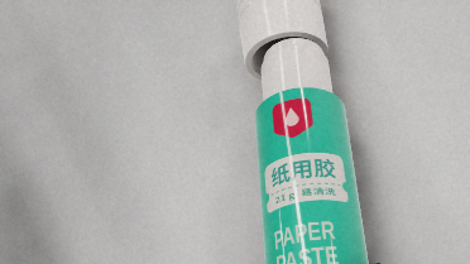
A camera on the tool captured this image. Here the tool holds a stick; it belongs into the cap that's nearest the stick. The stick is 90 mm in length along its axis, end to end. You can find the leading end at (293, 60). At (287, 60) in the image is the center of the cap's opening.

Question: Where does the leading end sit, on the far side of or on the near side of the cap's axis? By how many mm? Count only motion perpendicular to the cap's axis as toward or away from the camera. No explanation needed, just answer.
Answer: Near side, 3.1 mm
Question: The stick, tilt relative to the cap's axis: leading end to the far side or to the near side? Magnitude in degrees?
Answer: Far side, 6.3°
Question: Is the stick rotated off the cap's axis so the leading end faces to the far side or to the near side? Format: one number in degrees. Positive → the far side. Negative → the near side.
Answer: 6.3
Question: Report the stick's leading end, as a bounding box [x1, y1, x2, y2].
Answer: [263, 37, 324, 80]
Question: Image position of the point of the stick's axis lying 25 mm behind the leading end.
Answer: (302, 134)
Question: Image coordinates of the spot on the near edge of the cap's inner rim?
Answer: (283, 37)
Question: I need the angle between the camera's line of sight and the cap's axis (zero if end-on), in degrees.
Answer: 55.7°
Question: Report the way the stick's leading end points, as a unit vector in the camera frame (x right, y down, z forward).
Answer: [-0.10, -0.93, 0.36]
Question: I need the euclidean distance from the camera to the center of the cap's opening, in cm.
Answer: 15.0 cm
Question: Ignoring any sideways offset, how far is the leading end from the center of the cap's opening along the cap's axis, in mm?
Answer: 2.5 mm
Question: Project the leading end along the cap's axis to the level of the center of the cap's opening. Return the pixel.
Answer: (292, 52)
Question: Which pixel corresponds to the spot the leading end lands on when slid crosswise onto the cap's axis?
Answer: (288, 67)
